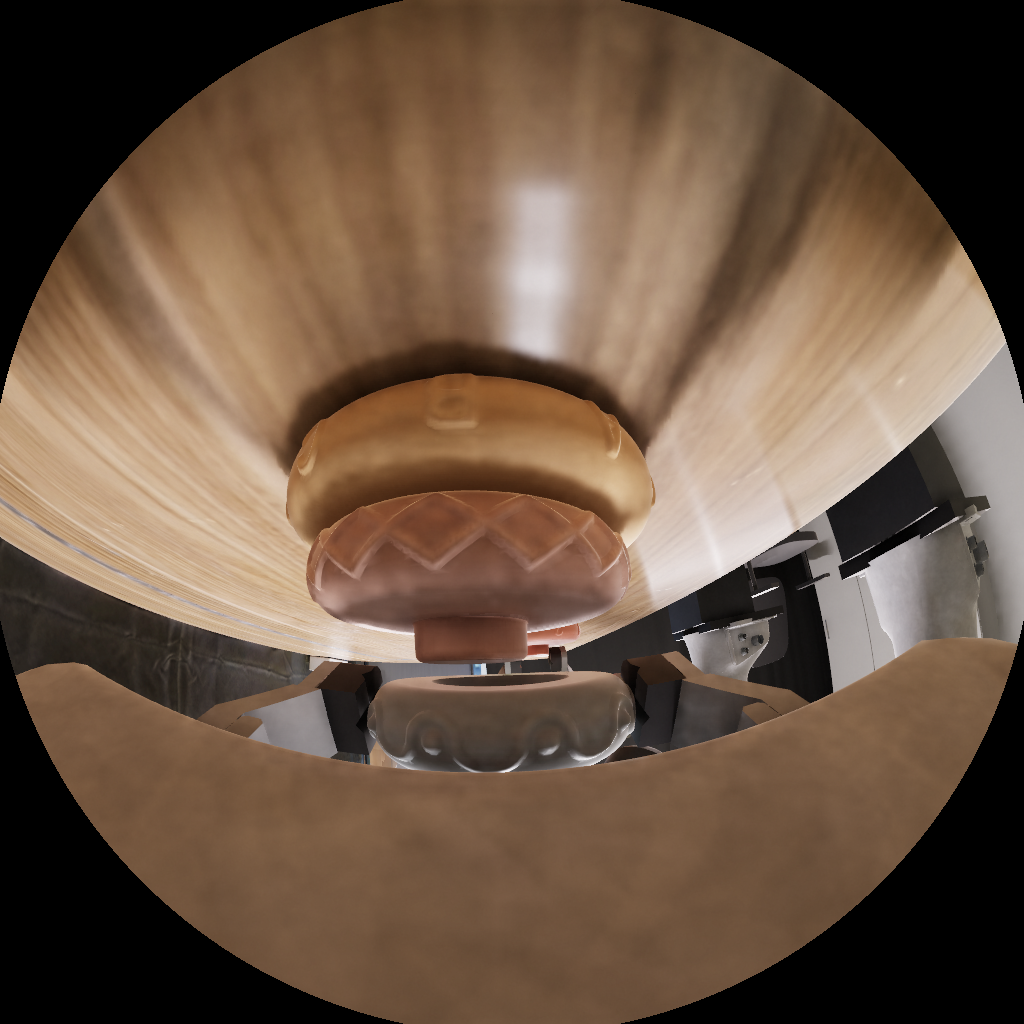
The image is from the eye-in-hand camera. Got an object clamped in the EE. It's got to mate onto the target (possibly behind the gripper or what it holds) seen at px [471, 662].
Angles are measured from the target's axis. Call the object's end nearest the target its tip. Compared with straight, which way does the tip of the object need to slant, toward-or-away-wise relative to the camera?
Away from the camera

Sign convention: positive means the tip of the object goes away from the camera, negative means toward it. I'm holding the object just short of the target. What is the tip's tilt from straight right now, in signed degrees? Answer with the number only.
-4

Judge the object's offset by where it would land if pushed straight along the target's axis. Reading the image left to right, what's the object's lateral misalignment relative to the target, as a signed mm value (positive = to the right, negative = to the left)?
+6 mm

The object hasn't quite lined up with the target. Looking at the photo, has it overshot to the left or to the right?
It has overshot to the right.

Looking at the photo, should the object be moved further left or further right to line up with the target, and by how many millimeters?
Further left, 6 mm
